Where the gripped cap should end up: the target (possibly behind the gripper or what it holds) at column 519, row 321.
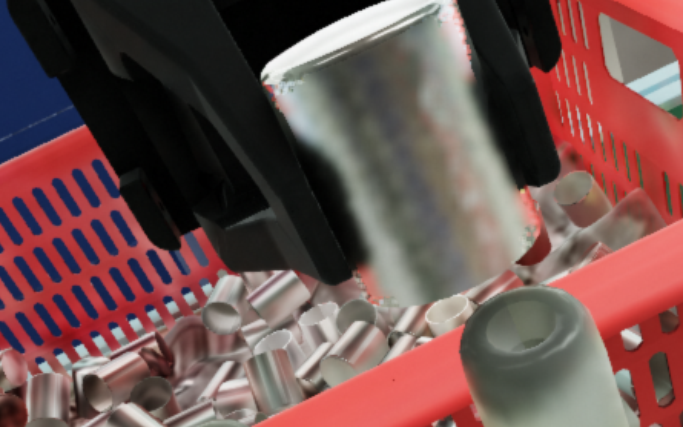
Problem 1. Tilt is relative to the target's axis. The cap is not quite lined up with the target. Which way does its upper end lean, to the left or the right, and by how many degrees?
To the left, 1.7°
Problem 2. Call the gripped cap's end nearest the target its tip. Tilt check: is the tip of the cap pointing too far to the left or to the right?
right
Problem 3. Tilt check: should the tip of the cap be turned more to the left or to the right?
left
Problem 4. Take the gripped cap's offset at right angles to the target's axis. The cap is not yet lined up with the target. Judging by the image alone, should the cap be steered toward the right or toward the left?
Toward the right
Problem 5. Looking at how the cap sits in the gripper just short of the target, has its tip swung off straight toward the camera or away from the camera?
Its tip has swung 11.7° toward the camera.
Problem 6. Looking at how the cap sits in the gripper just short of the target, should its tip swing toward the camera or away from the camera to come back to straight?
Its tip should swing 11.7° away from the camera.
